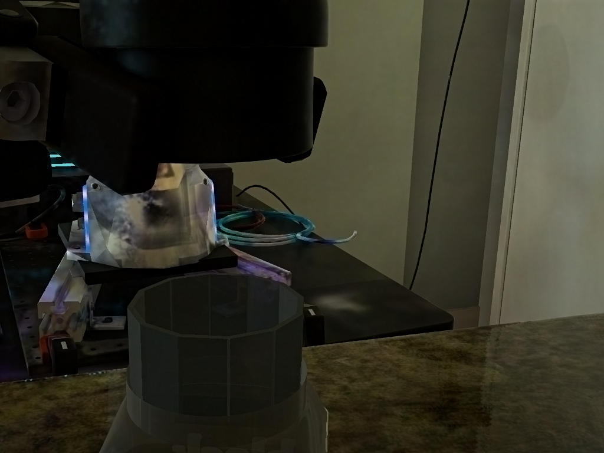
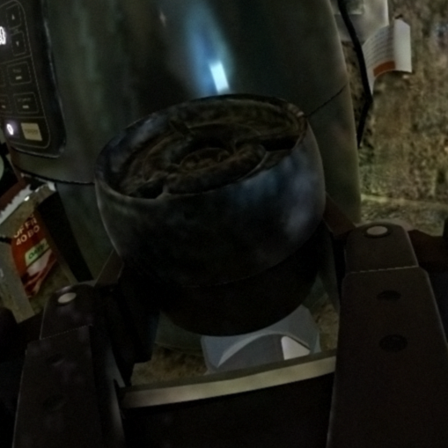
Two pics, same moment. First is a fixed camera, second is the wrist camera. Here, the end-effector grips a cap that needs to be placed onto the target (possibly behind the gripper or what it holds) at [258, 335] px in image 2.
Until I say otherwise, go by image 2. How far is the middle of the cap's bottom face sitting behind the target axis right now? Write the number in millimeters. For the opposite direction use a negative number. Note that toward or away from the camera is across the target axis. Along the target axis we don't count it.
-5

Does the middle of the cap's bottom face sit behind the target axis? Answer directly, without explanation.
no

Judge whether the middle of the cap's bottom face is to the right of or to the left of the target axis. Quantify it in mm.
left, 3 mm

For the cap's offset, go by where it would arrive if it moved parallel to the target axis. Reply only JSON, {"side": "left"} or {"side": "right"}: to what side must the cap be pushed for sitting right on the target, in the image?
{"side": "right"}

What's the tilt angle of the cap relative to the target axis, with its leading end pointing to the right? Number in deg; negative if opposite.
0.9

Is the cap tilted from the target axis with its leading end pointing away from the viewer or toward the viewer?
away

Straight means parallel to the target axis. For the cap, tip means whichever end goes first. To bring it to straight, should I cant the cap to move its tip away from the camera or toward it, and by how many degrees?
Tip toward the camera, 3.2°
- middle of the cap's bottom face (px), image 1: (210, 149)
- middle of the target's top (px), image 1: (217, 302)
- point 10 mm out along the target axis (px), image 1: (217, 261)
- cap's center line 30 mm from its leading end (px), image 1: (205, 11)
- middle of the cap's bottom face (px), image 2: (234, 271)
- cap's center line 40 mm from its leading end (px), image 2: (201, 143)
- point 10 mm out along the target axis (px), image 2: (254, 316)
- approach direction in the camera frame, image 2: [0.16, 0.81, 0.56]
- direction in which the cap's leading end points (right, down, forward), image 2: [0.16, 0.78, 0.61]
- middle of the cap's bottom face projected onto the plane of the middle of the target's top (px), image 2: (253, 348)
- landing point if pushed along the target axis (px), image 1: (210, 293)
